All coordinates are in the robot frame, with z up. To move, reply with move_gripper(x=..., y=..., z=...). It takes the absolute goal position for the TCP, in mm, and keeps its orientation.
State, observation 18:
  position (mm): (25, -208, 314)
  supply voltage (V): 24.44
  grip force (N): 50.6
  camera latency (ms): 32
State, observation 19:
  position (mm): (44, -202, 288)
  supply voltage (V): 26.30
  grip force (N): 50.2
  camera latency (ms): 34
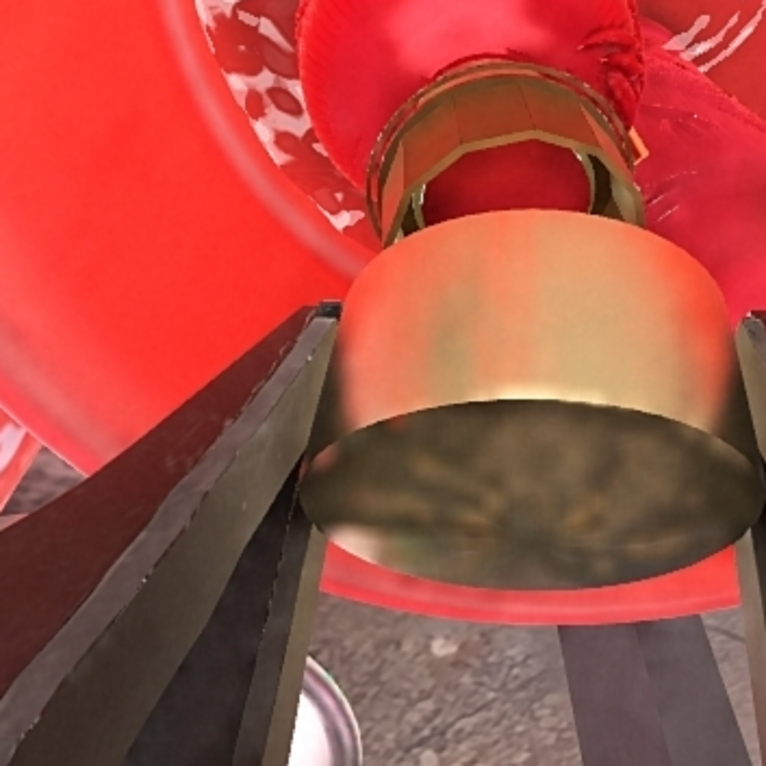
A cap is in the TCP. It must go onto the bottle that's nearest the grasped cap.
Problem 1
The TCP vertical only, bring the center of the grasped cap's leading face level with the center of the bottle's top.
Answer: move_gripper(x=44, y=-202, z=263)
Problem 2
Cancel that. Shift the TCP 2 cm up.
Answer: move_gripper(x=44, y=-202, z=308)
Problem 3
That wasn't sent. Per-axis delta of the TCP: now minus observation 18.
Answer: (19, 6, -26)
